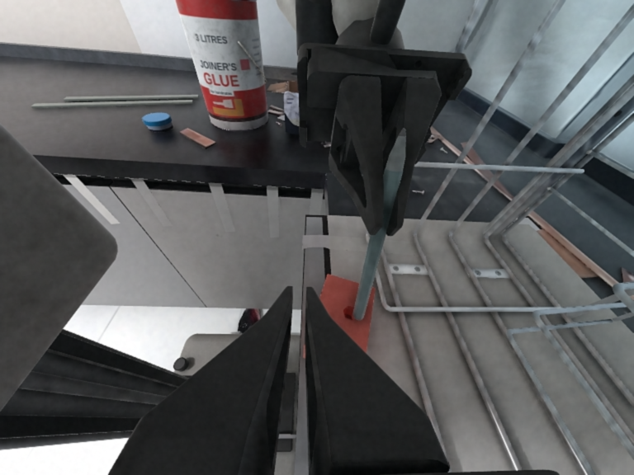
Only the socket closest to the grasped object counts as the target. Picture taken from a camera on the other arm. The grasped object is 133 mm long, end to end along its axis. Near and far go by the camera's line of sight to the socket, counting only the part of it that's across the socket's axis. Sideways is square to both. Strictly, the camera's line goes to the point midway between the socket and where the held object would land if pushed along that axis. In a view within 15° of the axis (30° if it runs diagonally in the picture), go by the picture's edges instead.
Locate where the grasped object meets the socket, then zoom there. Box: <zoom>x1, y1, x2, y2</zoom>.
<zoom>300, 270, 400, 370</zoom>
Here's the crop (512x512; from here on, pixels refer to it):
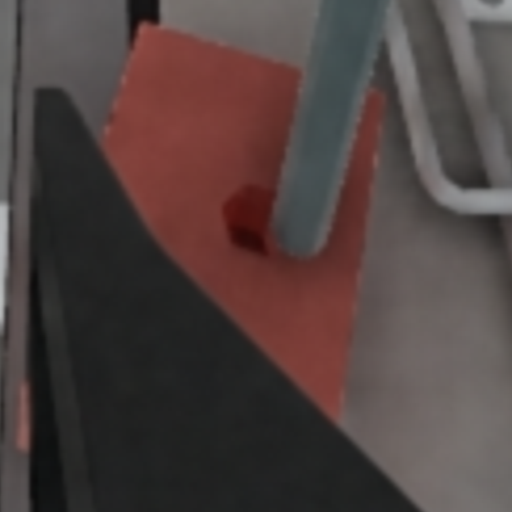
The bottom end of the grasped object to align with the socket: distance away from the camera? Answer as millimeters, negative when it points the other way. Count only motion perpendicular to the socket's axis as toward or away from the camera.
+0.5
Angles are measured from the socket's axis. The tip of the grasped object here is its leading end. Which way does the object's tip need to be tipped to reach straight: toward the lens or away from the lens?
Away from the lens, by 13°.
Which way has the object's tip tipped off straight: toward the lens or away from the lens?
Toward the lens, by 13°.
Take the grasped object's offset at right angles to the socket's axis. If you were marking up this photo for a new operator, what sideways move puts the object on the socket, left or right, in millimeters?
Left, 6.5 mm
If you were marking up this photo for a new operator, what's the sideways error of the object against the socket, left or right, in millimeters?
Right, 6.5 mm
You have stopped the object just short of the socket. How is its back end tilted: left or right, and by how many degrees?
Left, 9°
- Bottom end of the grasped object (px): (297, 235)
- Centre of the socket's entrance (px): (257, 219)
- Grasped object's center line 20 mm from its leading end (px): (318, 148)
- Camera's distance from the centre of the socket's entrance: 18.5 cm
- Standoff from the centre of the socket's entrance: 3.5 mm
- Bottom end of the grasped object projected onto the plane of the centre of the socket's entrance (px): (292, 243)
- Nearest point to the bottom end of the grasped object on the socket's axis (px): (261, 210)
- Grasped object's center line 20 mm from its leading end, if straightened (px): (327, 182)
